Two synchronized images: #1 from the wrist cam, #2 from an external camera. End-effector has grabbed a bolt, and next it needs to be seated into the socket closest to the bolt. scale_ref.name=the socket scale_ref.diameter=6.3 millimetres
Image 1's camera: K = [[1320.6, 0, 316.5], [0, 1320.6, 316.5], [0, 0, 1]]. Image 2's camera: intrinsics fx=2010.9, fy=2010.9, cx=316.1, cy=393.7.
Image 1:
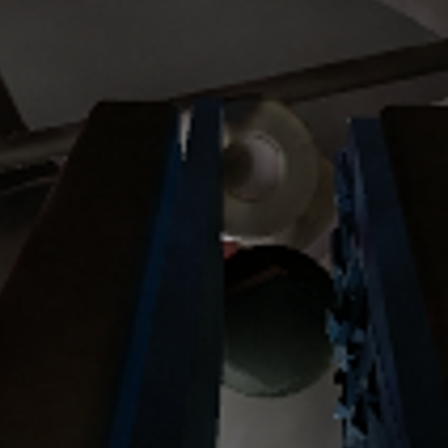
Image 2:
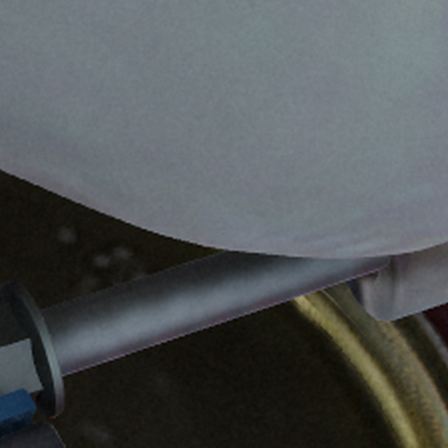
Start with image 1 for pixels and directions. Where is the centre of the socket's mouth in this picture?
[250, 167]
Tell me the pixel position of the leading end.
[227, 268]
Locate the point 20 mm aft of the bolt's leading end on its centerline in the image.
[248, 295]
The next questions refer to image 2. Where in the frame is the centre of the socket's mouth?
[359, 249]
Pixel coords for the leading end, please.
[380, 235]
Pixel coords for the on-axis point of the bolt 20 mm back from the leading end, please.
[183, 299]
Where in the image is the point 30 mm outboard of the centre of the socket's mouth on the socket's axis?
[72, 343]
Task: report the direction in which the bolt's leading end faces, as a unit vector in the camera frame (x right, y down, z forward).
[0.88, -0.31, 0.36]
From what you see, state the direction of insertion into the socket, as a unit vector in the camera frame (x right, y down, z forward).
[0.89, -0.31, 0.33]
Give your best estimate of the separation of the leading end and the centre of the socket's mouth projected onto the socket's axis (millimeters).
1.9
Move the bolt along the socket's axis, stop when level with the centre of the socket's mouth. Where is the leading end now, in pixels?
[398, 229]
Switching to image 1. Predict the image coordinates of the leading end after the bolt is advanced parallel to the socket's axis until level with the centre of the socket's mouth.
[225, 266]
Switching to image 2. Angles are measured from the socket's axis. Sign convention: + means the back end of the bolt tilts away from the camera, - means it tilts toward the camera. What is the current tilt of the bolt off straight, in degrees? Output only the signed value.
-2
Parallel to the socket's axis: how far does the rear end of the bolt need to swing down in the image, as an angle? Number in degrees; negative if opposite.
0
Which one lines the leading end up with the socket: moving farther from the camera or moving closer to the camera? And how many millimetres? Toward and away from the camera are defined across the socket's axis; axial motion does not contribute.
10.6 mm farther
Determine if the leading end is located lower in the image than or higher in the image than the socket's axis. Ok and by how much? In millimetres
0.7 mm higher
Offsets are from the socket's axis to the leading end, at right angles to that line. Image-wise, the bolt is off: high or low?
High
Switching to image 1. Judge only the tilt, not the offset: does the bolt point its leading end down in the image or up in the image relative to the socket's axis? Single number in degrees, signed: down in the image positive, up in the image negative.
-2
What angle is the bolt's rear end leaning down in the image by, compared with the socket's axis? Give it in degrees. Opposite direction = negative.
2
